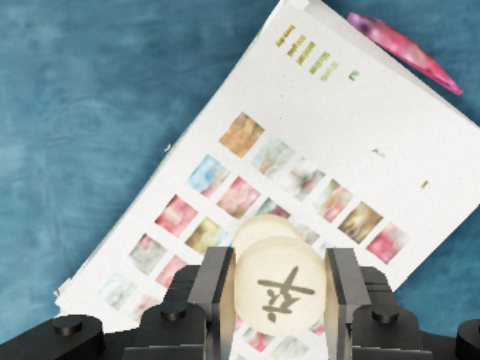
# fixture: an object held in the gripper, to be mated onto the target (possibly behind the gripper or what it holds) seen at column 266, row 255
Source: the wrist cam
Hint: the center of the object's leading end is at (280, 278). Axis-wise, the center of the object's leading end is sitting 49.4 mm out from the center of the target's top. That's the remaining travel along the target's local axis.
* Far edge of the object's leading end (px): (277, 320)
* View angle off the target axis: 21 deg
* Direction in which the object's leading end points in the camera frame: [0.03, -0.34, 0.94]
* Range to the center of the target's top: 21.8 cm
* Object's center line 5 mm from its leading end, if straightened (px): (279, 286)
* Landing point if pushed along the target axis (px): (281, 222)
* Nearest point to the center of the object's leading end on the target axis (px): (261, 319)
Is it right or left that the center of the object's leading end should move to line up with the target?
Left
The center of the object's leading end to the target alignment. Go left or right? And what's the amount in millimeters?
Left, 4.5 mm
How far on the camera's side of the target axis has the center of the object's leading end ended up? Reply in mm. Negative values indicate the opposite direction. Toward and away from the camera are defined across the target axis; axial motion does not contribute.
12.5
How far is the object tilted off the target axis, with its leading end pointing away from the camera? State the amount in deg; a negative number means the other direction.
-1
